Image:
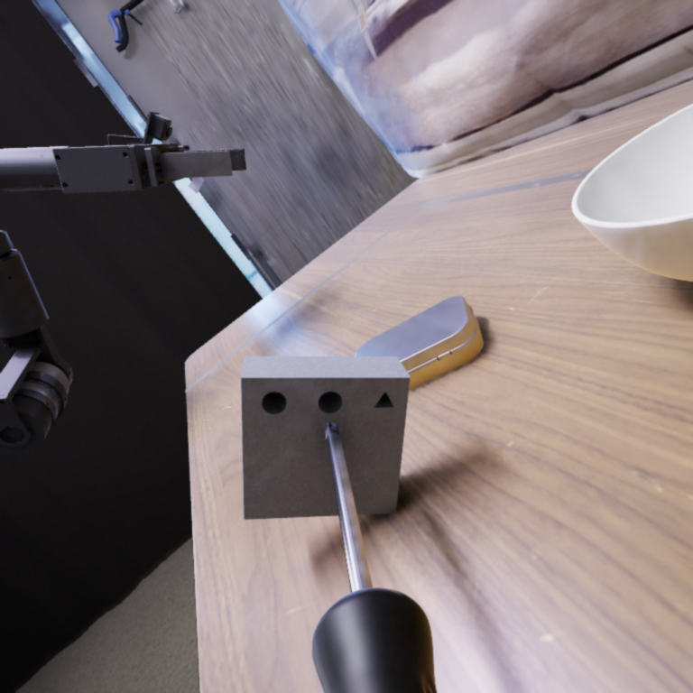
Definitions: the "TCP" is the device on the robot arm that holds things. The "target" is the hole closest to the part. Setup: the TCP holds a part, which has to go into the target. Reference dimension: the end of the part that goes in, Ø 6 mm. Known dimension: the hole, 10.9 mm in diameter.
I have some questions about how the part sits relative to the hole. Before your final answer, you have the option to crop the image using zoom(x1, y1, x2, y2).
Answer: zoom(270, 360, 370, 460)
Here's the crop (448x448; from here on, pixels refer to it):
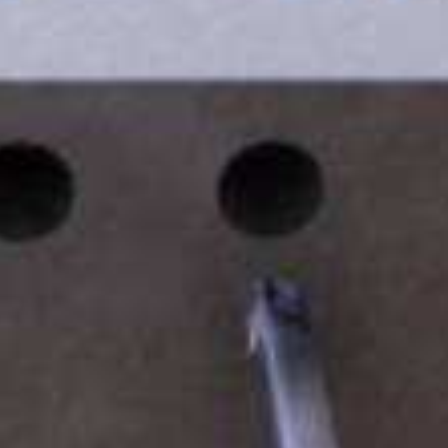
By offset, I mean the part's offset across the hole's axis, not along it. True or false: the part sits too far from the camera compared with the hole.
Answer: True
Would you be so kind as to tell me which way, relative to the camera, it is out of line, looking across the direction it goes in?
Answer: Away from the camera
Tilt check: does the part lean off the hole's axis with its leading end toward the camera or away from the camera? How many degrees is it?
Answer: 1° away
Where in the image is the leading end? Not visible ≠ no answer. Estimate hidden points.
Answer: x=270, y=283
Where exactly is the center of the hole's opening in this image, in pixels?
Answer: x=270, y=190
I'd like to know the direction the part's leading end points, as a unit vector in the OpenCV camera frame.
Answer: [-0.12, -0.33, 0.94]
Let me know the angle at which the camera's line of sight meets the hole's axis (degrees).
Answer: 27
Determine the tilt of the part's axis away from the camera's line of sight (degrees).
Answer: 29
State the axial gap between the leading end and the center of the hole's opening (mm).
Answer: 5.0
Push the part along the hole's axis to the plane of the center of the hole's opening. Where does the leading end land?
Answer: x=266, y=259
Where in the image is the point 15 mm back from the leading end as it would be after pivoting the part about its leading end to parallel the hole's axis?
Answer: x=286, y=360
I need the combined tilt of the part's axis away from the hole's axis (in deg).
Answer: 1
